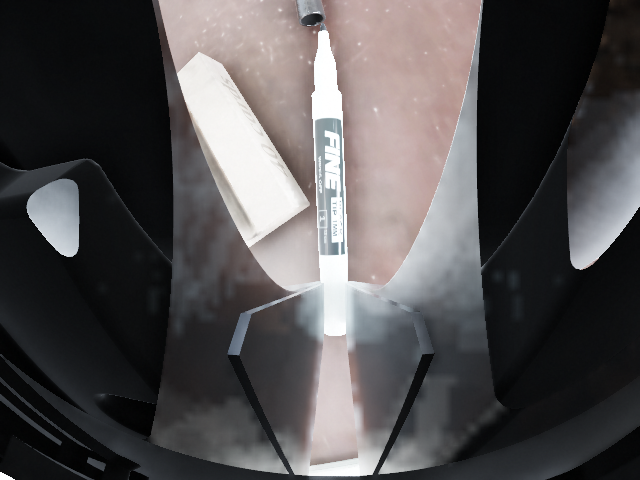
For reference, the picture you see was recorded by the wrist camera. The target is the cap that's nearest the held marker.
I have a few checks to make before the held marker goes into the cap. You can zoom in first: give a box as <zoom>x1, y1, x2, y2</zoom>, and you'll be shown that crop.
<zoom>270, 0, 370, 100</zoom>
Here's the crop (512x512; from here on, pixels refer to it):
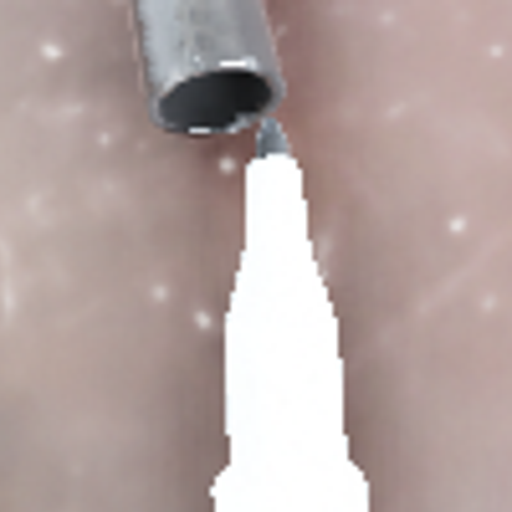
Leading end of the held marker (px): [270, 117]
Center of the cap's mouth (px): [216, 102]
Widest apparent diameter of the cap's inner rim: 113 px
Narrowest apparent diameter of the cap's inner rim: 56 px
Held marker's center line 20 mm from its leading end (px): [281, 325]
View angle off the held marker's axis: 55 degrees
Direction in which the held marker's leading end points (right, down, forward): [-0.04, -1.00, -0.05]
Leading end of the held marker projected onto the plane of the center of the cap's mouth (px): [264, 95]

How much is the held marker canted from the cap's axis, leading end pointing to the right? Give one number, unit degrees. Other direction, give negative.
+7

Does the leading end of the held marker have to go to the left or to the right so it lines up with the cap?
Left

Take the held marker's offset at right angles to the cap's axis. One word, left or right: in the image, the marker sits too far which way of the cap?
right

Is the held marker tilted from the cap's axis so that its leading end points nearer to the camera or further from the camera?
Further
